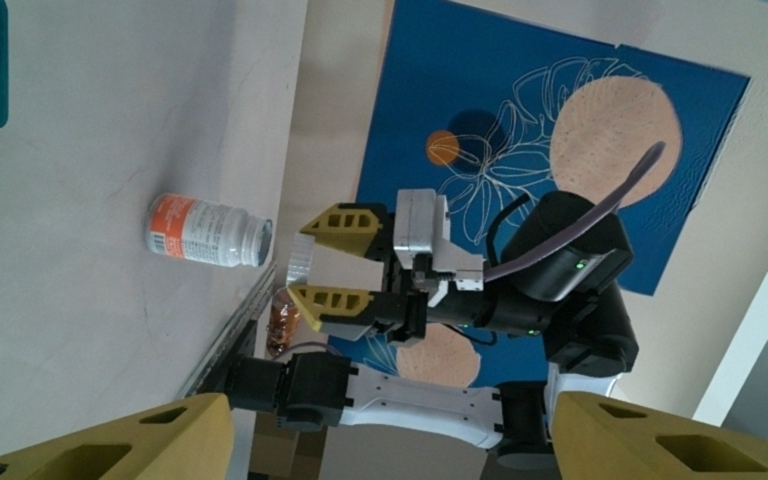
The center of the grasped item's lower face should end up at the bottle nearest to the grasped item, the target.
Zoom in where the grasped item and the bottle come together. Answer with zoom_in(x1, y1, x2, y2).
zoom_in(220, 180, 340, 300)
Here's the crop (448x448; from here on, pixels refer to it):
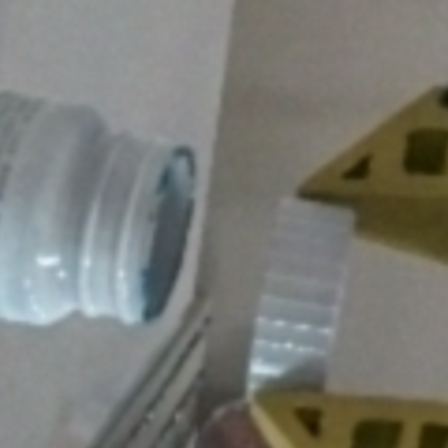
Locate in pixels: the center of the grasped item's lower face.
(264,297)
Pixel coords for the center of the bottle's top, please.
(171,234)
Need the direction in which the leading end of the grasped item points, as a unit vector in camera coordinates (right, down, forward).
[-0.97, -0.17, -0.16]
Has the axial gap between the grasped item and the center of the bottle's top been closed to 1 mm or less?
no
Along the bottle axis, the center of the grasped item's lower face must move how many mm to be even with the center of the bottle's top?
18 mm
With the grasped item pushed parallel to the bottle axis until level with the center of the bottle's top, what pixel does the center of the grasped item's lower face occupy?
(176,280)
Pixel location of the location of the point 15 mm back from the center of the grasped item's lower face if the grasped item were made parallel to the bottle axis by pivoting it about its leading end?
(336,312)
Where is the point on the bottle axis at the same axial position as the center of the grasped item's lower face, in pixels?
(263,252)
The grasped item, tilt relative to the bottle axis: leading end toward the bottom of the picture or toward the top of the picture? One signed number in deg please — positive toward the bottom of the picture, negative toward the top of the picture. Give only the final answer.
1.8
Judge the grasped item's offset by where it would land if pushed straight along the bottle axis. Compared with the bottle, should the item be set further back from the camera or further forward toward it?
Further forward
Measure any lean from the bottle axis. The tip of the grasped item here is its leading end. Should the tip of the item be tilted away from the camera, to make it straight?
Yes
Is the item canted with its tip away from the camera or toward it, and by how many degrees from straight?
Tip toward the camera, 5.7°
